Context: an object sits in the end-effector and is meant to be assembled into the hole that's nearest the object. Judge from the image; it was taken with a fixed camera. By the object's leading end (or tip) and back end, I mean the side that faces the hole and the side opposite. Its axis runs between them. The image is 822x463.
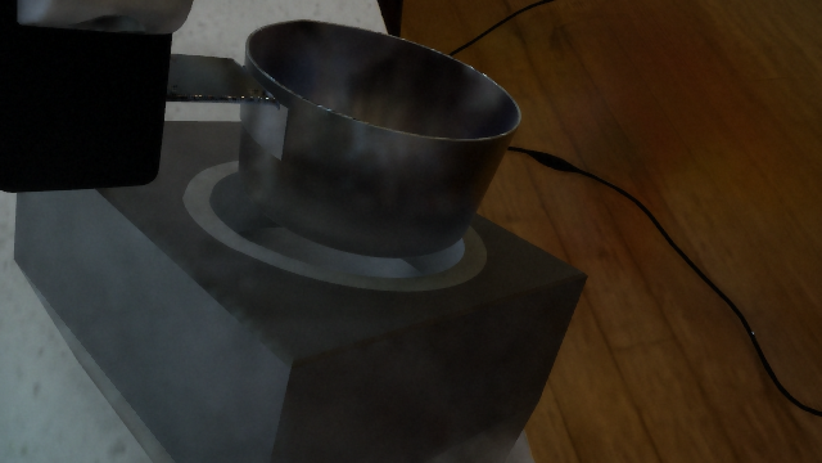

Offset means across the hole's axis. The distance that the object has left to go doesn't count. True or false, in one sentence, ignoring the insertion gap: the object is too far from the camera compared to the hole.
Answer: True, it is too far from the camera.
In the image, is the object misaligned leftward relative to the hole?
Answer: No
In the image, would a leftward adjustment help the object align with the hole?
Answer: Yes
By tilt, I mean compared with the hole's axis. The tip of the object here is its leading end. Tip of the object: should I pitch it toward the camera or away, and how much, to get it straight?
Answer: Toward, 9°
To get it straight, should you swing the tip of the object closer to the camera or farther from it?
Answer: closer
